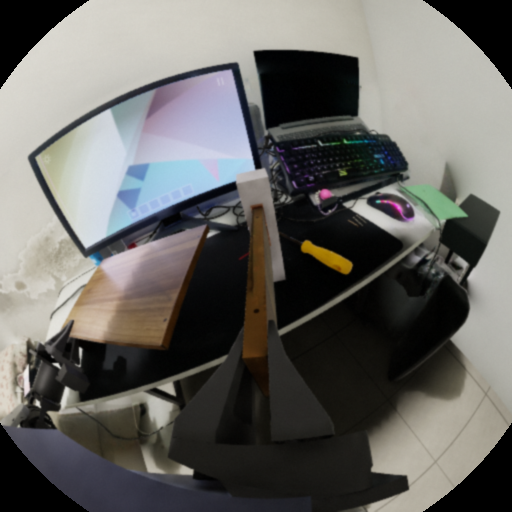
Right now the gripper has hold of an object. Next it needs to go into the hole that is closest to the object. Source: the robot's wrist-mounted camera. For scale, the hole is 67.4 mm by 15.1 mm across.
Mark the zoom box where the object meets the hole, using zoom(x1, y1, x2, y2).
zoom(150, 170, 420, 440)
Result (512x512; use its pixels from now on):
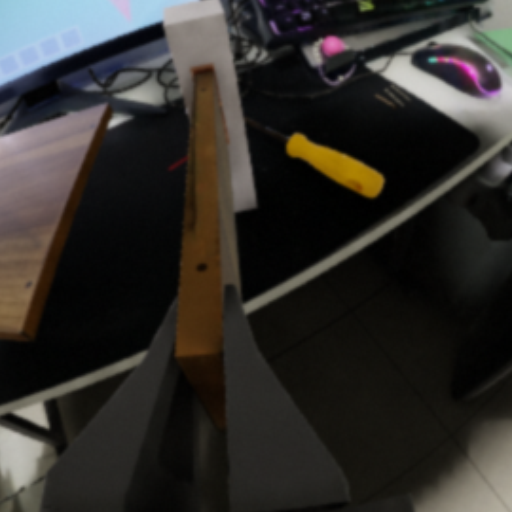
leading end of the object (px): (212, 114)
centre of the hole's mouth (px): (211, 108)
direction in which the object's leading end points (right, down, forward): [0.01, -0.54, 0.84]
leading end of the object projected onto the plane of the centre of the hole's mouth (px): (211, 108)
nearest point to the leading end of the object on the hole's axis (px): (212, 114)
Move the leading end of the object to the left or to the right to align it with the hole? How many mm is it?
left, 0.1 mm
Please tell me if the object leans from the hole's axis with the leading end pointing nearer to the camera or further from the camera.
further
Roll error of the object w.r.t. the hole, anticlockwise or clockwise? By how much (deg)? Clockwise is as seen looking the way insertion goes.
clockwise, 0.2°
